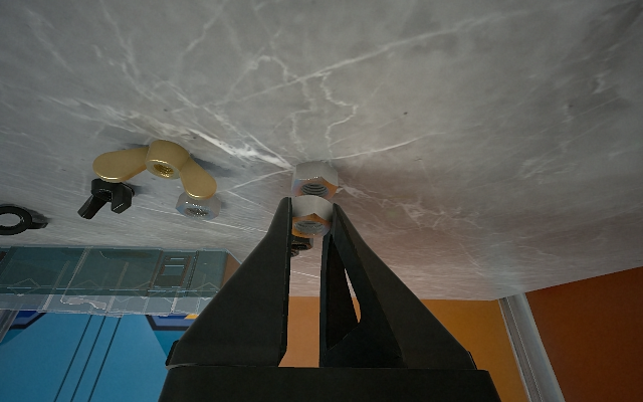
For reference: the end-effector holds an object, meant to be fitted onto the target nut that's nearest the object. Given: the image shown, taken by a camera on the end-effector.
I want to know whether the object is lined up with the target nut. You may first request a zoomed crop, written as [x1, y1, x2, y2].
[260, 150, 370, 260]
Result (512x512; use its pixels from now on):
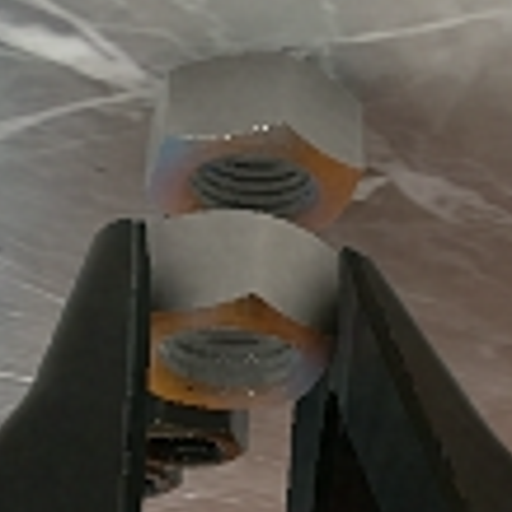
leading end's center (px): [230, 266]
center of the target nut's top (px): [251, 193]
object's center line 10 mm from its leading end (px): [226, 346]
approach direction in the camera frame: [0.01, -0.87, 0.49]
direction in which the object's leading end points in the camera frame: [0.02, -0.84, 0.55]
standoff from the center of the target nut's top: 11.1 mm
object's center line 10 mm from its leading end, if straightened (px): [227, 349]

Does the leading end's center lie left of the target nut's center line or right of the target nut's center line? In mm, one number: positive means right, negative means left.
-2.0

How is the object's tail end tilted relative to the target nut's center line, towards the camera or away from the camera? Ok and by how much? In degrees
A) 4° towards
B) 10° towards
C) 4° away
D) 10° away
A

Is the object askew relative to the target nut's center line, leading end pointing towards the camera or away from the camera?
away
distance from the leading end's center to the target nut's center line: 3.1 mm
